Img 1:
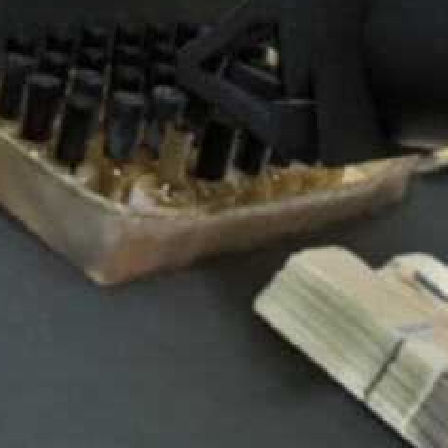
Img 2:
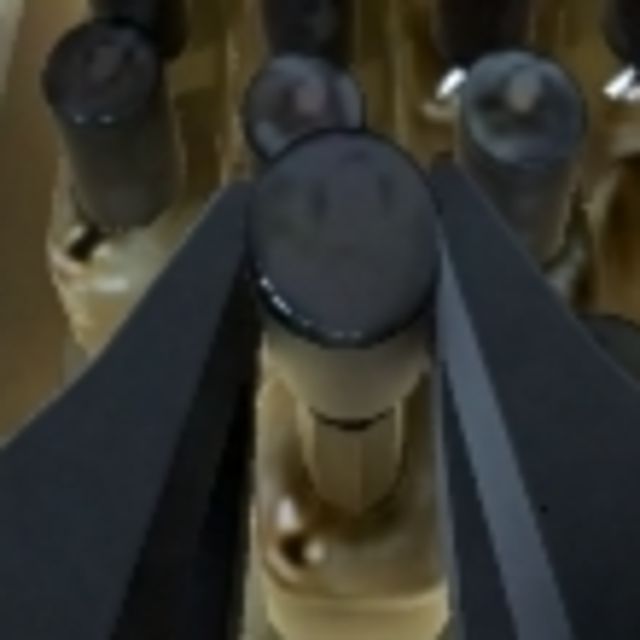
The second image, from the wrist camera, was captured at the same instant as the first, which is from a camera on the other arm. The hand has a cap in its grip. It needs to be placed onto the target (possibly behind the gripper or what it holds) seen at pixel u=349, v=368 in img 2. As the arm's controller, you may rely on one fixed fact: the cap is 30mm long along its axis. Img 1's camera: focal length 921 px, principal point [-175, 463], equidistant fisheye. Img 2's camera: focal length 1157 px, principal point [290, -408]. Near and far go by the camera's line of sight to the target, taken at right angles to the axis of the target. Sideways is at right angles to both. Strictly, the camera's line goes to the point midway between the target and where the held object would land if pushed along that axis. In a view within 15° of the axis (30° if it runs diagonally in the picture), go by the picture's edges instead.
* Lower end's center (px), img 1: [193, 92]
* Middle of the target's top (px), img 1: [179, 128]
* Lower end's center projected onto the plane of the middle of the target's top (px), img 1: [184, 131]

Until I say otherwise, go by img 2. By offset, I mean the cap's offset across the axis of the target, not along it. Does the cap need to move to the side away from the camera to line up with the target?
Yes

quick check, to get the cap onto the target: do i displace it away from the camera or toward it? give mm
away from the camera, 2.6 mm
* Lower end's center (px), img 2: [348, 322]
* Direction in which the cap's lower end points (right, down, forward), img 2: [0.05, 0.70, 0.71]
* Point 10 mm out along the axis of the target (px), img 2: [347, 329]
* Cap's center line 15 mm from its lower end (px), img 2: [346, 279]
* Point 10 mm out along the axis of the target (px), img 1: [184, 108]

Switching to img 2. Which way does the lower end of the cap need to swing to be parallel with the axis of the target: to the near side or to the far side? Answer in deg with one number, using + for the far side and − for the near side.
-8
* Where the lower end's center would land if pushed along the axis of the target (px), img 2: [351, 396]
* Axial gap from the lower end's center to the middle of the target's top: 18.9 mm
